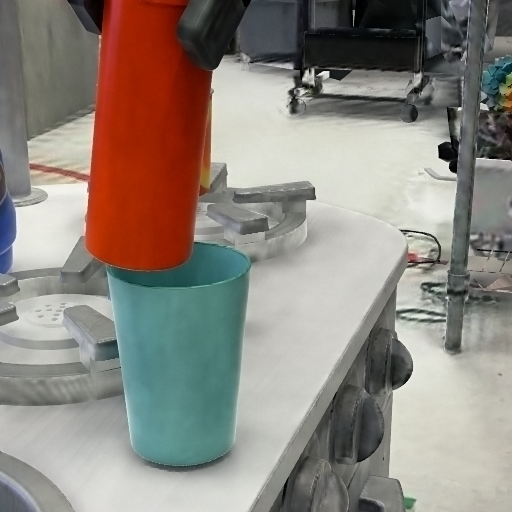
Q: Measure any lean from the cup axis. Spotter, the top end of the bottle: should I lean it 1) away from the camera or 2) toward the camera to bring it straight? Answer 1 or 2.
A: 1

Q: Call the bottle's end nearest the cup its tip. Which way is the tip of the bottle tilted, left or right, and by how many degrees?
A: Left, 7 degrees

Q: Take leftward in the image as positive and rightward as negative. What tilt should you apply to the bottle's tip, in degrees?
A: -7°

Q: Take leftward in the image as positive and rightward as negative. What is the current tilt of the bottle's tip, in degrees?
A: 7°

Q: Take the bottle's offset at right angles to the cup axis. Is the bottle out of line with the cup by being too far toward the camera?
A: Yes

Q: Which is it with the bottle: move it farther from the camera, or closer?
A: Move it farther from the camera, 7.9 mm.

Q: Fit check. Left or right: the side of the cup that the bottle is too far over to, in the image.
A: Left
